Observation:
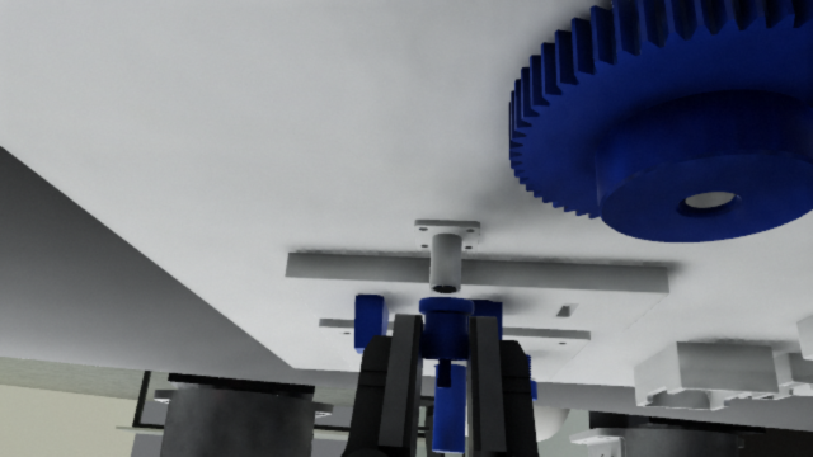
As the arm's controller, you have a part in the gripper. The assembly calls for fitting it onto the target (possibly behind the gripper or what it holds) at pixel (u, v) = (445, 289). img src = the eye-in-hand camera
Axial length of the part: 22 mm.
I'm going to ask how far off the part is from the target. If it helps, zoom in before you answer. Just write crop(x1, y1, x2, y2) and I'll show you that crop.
crop(350, 260, 530, 440)
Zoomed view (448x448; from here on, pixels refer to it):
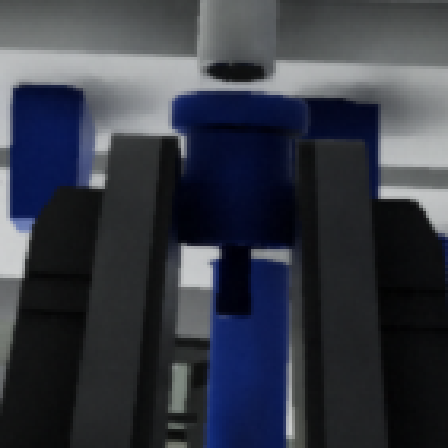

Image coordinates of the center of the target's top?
(236, 73)

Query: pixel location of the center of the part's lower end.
(239, 100)

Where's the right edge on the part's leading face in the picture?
(308, 102)

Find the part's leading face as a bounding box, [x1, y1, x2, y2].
[171, 90, 308, 108]

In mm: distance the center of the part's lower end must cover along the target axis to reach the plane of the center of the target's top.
2.9 mm

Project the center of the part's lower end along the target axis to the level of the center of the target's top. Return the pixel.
(240, 73)

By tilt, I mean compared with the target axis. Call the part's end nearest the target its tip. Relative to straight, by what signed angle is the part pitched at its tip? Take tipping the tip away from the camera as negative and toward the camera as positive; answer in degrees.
+8.7°

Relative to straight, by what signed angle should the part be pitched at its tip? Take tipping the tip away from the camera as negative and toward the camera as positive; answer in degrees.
-8.7°
